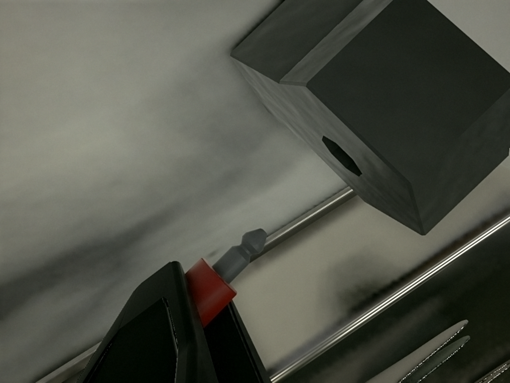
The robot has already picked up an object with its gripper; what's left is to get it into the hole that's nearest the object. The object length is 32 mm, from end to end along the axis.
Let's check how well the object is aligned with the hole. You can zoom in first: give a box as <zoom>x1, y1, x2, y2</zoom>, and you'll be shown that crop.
<zoom>180, 70, 420, 310</zoom>
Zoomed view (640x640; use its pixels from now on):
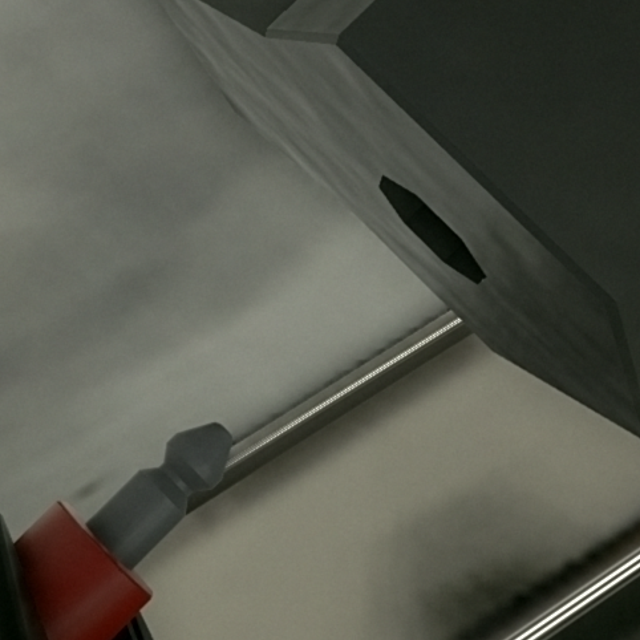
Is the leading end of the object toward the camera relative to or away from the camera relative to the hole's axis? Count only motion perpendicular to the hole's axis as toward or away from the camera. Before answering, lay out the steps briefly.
Leading end at [225, 429], hole at [430, 230]
Gap along the axis ≈ 25.6 mm
Pushed straight in, it lands at [425, 237]
Its miss has a component of 8.4 px away from the camera
Scale that way ≈ 2.24 px/mm
Offset = 8.4 / 2.24 = 3.8 mm
=> away
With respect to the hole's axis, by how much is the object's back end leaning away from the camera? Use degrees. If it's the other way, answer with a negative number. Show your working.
If it were straight, the object would be seen about 93° from end-on
It's seen about 85° from end-on
Its back end leans 93 - 85 = 8° toward the camera, so its leading end points away from the camera
=> -8
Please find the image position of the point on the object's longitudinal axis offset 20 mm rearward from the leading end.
[68, 586]
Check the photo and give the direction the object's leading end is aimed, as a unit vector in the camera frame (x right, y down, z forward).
[0.71, -0.69, 0.14]
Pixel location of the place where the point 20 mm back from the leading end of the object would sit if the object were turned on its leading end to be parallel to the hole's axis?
[69, 579]
